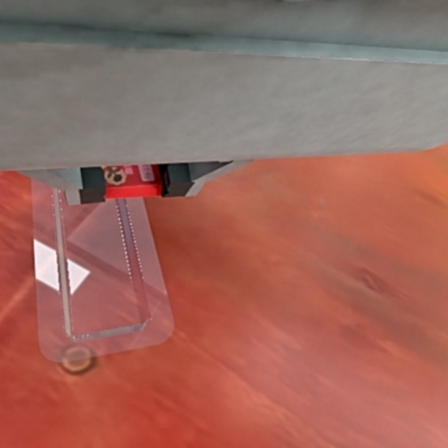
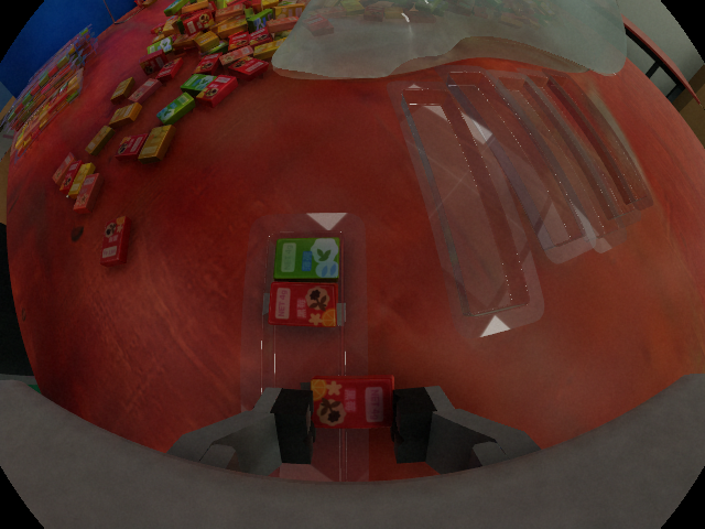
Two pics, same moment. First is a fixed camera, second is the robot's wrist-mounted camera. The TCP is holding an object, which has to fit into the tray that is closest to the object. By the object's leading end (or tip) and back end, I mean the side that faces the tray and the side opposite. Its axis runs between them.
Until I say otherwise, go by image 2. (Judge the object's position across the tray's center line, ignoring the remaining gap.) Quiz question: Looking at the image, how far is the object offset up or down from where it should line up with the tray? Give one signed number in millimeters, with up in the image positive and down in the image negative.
+1.3 mm

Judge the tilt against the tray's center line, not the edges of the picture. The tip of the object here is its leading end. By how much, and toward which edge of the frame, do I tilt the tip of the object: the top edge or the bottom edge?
7° toward the bottom edge

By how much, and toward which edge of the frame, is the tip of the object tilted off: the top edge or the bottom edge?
7° toward the top edge

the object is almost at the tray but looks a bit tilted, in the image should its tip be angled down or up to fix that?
its tip should be angled down.

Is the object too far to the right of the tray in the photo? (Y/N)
Y
